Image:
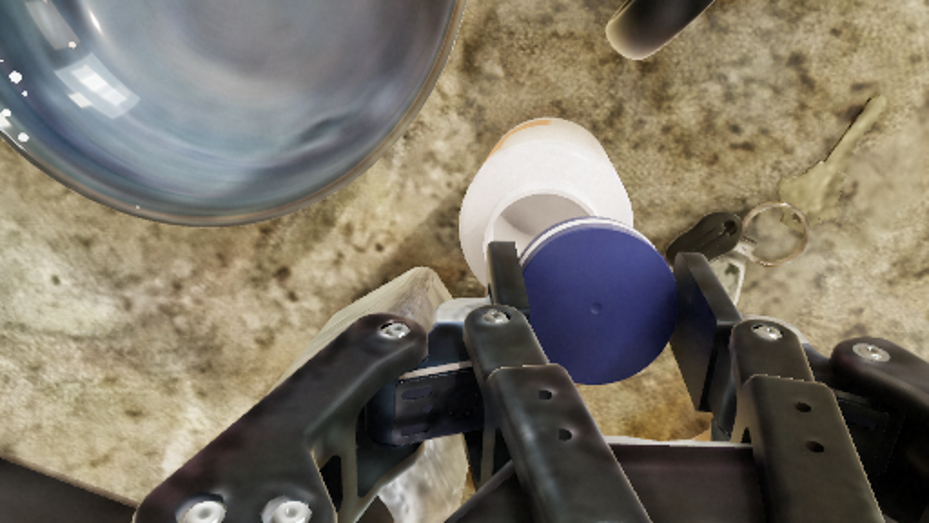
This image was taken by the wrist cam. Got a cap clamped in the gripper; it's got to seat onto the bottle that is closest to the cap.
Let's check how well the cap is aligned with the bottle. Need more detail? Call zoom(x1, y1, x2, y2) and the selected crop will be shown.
zoom(420, 100, 740, 420)
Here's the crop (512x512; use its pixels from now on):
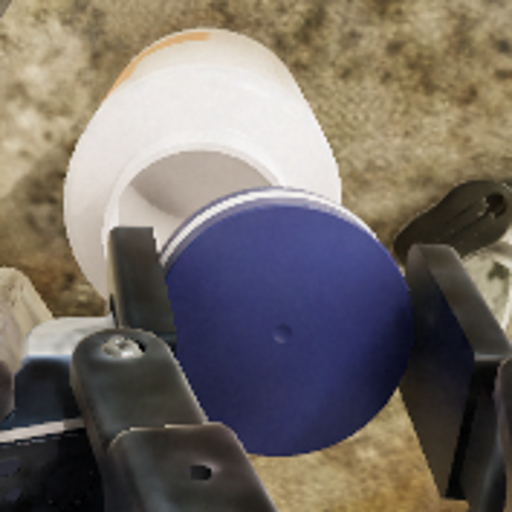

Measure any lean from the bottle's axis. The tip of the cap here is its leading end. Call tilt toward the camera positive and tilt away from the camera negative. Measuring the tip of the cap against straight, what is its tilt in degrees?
-4.2°

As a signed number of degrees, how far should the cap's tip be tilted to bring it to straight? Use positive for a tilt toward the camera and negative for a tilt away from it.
+4.2°

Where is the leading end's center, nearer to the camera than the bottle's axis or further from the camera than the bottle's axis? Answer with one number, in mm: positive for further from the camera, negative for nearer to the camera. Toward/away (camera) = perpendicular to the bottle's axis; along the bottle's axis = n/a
11.2

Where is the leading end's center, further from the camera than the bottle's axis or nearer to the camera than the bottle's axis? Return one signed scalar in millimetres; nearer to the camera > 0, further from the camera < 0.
-11.2

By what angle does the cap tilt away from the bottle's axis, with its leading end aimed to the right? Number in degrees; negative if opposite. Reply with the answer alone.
-6.2

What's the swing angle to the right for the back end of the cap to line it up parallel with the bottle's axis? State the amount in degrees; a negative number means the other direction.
-6.2

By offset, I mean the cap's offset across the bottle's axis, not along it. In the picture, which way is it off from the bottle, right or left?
right

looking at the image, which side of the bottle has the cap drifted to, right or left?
right
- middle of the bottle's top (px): [198, 238]
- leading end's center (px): [268, 310]
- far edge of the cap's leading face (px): [275, 430]
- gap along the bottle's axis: 4.9 mm
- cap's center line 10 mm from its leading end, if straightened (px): [271, 332]
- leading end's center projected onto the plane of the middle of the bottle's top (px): [267, 300]
